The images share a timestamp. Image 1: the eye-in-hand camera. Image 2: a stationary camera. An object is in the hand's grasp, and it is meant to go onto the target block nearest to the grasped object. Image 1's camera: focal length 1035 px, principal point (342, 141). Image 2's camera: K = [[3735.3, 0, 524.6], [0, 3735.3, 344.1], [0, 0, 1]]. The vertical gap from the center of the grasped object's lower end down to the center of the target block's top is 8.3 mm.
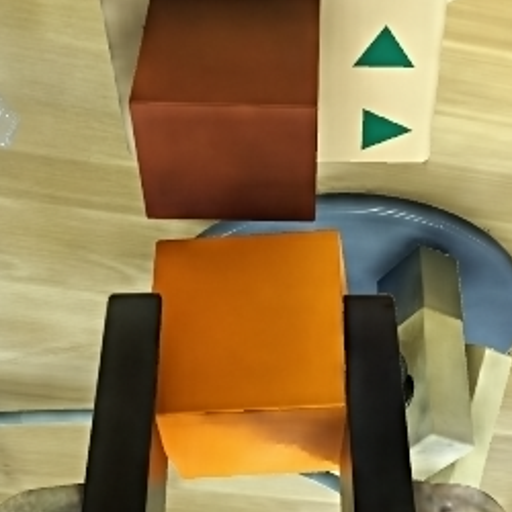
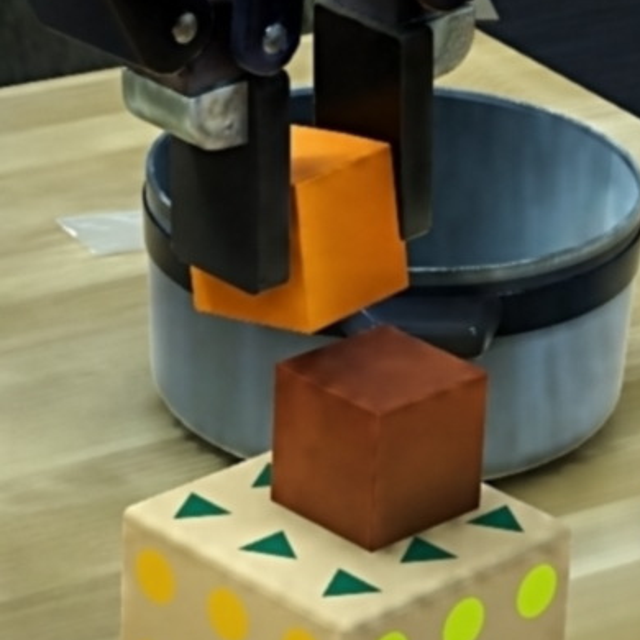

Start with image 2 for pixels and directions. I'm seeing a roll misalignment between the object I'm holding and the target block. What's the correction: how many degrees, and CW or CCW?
6.1° CW

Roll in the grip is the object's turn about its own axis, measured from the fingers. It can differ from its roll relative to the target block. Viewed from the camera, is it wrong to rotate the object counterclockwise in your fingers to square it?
Yes

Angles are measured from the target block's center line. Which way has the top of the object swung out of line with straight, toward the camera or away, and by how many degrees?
Away from the camera, 4.6°

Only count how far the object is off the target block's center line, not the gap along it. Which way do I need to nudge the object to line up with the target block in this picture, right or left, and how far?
Right, 14 mm

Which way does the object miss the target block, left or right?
left

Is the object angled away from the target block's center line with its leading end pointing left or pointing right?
right

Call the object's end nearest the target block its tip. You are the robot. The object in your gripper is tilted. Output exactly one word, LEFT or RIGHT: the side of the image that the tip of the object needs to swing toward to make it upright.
LEFT

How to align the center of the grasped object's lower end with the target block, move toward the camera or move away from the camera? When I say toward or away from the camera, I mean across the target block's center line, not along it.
toward

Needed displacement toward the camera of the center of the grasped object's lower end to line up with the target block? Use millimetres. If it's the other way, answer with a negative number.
7

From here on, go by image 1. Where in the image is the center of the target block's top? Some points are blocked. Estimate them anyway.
(227, 167)

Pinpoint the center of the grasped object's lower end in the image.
(259, 276)

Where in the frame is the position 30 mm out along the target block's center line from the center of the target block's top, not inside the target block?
(208, 348)

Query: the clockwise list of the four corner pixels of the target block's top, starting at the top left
(126, 102), (319, 107), (316, 224), (145, 220)

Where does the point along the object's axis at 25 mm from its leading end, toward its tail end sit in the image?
(256, 443)

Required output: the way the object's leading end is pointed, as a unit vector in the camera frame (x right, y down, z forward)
[-0.03, -0.82, 0.58]

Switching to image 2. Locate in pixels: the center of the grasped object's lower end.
(302, 299)

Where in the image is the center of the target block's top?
(382, 366)

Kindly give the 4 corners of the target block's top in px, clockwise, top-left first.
(272, 362), (385, 321), (490, 370), (378, 413)

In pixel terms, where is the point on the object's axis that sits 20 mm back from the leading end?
(291, 183)

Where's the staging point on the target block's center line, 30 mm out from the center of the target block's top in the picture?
(390, 197)

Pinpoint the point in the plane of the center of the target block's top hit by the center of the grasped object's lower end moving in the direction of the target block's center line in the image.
(300, 345)

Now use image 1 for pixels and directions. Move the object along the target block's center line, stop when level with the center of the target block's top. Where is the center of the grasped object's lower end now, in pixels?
(262, 232)
